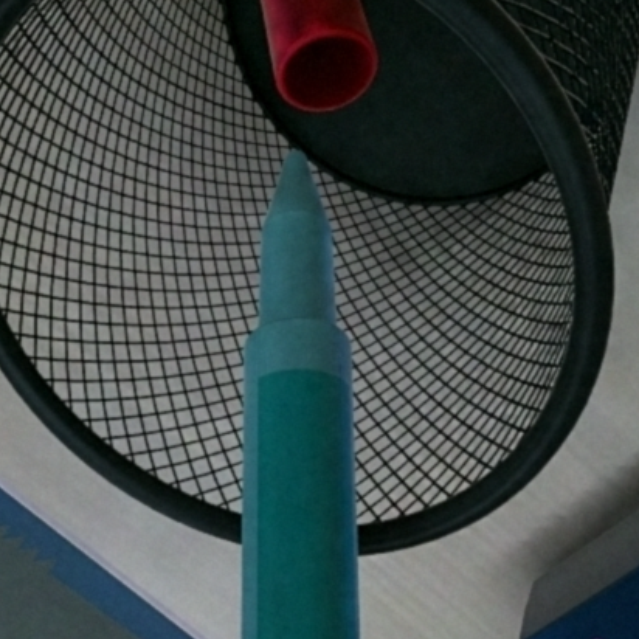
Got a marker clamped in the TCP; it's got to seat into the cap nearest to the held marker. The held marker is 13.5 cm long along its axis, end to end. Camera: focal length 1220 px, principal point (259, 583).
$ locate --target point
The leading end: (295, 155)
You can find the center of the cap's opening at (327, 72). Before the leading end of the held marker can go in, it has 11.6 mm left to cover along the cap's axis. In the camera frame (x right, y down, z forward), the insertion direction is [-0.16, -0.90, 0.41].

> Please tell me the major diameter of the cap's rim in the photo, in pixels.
88 px
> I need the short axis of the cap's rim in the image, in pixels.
66 px
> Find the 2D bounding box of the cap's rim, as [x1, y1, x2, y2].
[284, 37, 369, 106]
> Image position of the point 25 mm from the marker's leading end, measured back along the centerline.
(297, 288)
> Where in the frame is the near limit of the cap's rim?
(320, 38)
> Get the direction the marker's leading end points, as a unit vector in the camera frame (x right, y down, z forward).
[0.00, -0.93, 0.36]
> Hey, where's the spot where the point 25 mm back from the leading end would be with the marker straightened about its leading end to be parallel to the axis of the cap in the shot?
(324, 280)
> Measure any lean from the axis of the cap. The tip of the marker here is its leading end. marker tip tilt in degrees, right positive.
10
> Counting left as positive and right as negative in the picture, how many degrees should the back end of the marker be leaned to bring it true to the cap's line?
-10°
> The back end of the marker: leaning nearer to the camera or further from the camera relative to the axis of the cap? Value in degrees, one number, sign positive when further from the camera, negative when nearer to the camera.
1
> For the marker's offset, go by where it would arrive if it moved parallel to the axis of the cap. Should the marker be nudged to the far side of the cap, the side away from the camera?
No
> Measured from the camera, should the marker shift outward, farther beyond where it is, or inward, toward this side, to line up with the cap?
Inward
